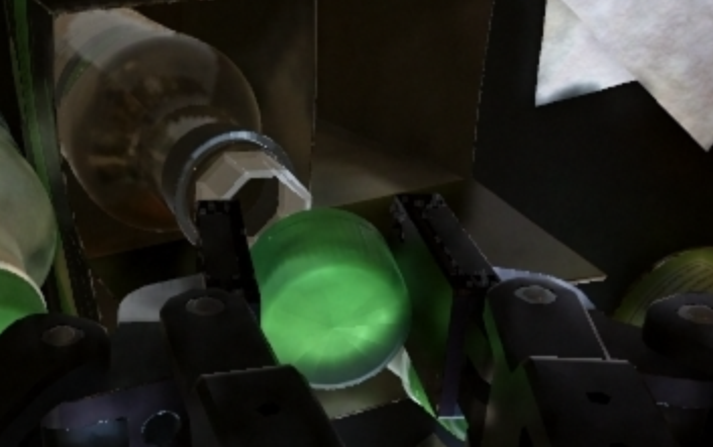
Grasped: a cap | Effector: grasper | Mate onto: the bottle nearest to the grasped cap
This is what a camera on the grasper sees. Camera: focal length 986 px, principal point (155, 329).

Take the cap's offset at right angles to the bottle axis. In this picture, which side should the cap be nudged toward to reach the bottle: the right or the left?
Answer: It should be nudged toward the left.

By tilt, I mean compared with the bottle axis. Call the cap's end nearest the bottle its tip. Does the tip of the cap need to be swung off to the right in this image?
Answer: No.

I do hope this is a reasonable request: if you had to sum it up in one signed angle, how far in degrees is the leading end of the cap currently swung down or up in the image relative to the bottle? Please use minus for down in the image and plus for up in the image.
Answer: +7°

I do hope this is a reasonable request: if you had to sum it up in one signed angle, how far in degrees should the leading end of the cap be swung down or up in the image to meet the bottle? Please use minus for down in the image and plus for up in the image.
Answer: -7°

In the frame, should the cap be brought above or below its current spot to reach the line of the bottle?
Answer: Above

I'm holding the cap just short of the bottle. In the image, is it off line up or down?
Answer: down
